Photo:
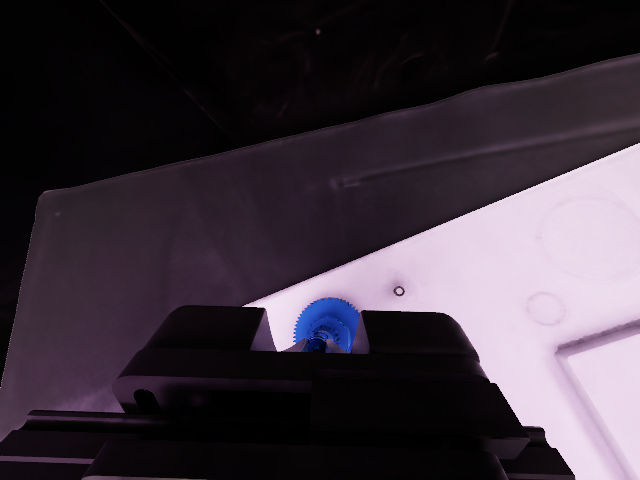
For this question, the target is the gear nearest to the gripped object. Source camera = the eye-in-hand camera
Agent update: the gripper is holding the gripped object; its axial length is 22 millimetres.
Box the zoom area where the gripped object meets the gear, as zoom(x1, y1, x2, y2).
zoom(270, 300, 370, 400)
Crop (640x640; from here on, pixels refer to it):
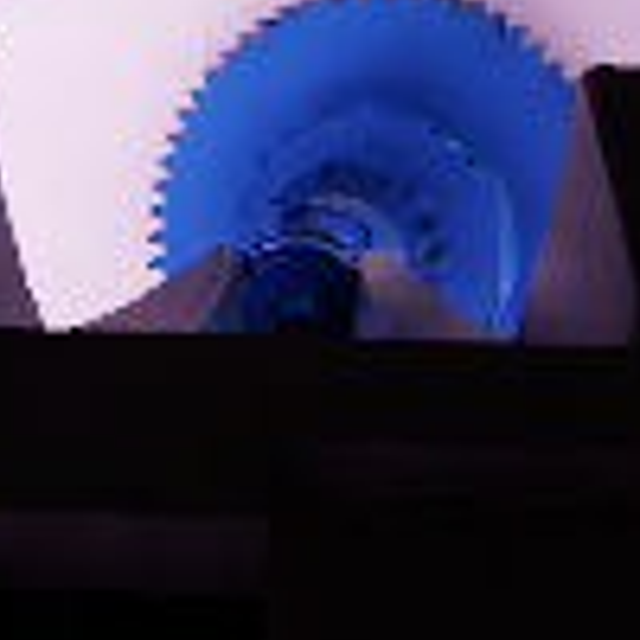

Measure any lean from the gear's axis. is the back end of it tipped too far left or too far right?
right

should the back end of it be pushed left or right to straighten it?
left

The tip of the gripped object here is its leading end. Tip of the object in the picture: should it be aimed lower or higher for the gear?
higher

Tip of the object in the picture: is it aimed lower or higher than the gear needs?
lower

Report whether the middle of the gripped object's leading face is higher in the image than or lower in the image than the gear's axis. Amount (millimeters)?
0.5 mm lower

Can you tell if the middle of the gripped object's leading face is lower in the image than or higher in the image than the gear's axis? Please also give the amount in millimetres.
0.5 mm lower
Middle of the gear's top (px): [318, 282]
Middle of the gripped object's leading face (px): [301, 299]
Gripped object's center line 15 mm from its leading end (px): [298, 317]
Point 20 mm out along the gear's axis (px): [268, 318]
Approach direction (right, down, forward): [0.24, 0.22, 0.95]
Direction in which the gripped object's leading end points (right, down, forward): [0.01, 0.29, 0.96]
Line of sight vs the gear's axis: 17°
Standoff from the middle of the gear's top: 7.2 mm
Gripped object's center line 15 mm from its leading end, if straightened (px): [261, 328]
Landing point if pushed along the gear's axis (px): [318, 287]
